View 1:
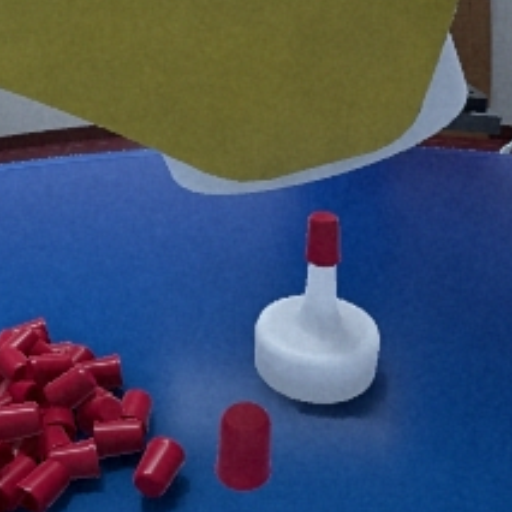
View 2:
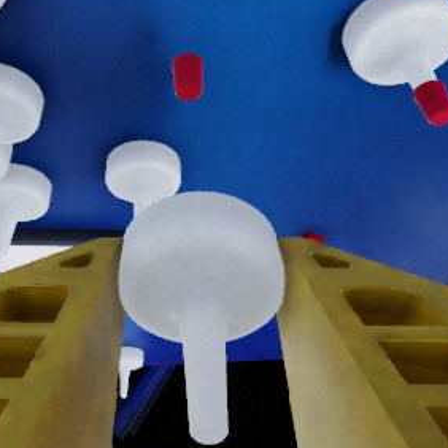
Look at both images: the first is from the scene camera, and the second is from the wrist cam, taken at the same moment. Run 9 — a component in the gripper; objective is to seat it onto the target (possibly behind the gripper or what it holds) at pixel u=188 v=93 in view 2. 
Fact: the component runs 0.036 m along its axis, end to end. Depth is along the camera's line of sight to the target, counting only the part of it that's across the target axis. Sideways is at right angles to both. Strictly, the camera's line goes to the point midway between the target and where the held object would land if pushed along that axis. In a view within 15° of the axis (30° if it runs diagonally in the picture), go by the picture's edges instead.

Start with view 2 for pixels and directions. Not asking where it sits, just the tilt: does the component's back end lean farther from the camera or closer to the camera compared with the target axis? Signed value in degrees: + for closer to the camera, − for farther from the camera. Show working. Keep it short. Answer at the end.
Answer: If it were straight, the component would be seen about 64° from end-on
It's seen about 45° from end-on
Its back end leans 64 - 45 = 19° closer to the camera, so its leading end points farther from the camera
=> 19
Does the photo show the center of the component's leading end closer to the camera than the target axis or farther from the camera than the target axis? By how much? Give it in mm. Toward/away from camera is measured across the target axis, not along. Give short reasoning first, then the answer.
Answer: View 2: leading end at (198, 251), target at (188, 93)
View 1: leading end at (316, 121), target at (246, 415)
Let g be the gap along the axis, d the offset away from view 2's camera, and s the offset to the right in view 2
s ≈ 0.1 mm
In view 2 it looks 33.1 mm out along the axis: 0.7 g + 0.71 d = 33.1
In view 1 it looks 8.0 mm across the axis (right is positive): 1.0 d + 0.03 s = 8.0
Solving: g = 39.2 mm, d = 8.0 mm
=> 8.0 mm farther
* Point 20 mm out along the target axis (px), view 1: (247, 284)
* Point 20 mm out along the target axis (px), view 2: (192, 156)
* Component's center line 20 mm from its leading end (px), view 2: (203, 336)
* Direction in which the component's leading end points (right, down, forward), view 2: [0.03, -0.51, 0.86]
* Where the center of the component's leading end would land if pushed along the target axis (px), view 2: (190, 114)
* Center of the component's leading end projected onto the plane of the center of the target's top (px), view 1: (303, 419)
